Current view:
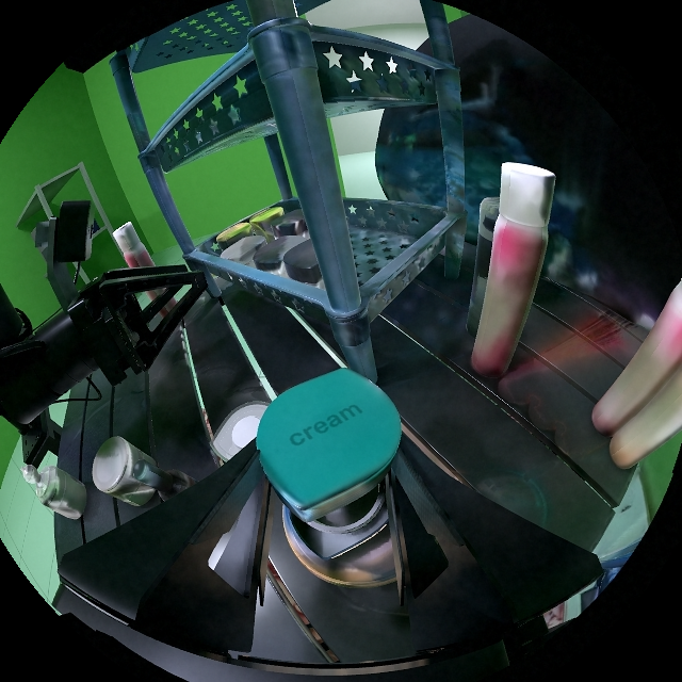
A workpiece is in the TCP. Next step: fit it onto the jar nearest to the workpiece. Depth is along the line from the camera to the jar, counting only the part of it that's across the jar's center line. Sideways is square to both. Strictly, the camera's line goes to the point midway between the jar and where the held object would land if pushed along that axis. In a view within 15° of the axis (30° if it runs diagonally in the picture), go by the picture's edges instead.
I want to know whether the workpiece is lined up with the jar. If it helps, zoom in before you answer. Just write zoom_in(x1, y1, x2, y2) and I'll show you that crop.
zoom_in(180, 380, 480, 680)
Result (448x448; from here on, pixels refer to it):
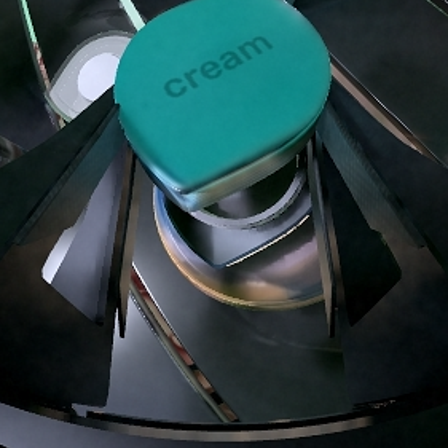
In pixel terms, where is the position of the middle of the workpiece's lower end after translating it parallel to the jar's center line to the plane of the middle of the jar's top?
[229, 109]
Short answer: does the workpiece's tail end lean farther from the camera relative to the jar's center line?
yes
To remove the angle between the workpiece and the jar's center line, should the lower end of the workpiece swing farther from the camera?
yes
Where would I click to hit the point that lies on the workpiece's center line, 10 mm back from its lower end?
[222, 77]
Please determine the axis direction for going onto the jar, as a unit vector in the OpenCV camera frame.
[0.18, 0.69, 0.70]
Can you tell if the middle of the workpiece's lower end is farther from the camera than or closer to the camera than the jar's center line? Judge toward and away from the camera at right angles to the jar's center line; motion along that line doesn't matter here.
farther
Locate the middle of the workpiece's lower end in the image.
[223, 100]
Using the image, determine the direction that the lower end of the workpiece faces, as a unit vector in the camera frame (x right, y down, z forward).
[0.00, 0.81, 0.59]
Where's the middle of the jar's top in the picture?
[233, 157]
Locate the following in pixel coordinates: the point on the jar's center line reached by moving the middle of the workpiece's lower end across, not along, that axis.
[227, 151]
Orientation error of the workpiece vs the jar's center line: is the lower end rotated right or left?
left
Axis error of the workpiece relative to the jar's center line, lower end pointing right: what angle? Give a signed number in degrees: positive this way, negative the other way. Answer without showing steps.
-14
